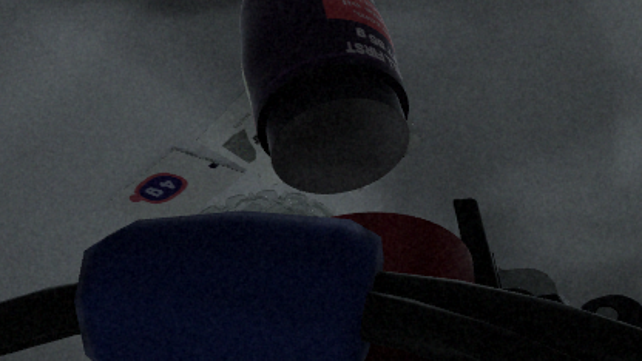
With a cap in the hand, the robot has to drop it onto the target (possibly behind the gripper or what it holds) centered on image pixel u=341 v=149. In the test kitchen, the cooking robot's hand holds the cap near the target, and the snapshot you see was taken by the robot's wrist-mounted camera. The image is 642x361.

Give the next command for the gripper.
Tilt the cap's back end 10 deg right, pivoting on its leading end. Move the cap 1.9 mm right and 13.0 mm away from the camera. Then push it straight on.
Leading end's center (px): (366, 275)
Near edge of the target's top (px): (329, 101)
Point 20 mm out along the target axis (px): (355, 202)
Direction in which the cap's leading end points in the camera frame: [-0.06, -0.69, 0.72]
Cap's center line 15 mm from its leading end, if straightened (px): (381, 332)
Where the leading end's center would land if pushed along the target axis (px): (327, 122)
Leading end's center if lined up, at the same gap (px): (381, 299)
